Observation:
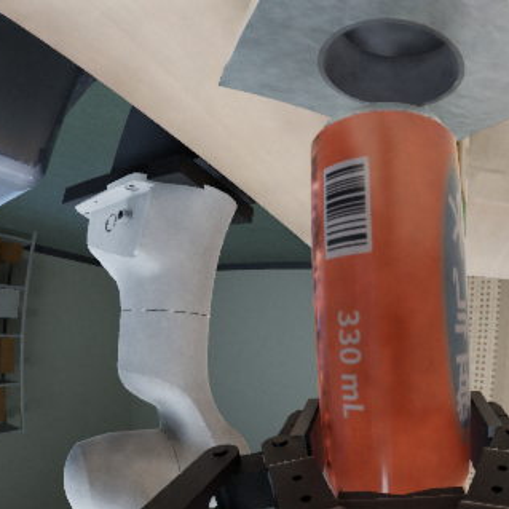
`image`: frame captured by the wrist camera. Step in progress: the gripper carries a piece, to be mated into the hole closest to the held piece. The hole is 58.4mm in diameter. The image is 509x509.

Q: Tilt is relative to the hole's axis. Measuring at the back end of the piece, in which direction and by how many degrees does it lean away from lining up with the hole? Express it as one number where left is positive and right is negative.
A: -7°
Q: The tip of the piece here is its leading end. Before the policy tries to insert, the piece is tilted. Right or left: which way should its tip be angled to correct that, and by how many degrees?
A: Right, 7 degrees
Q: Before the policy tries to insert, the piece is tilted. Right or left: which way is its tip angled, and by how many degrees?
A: Left, 7 degrees
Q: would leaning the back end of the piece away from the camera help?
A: no
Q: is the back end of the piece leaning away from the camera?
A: yes
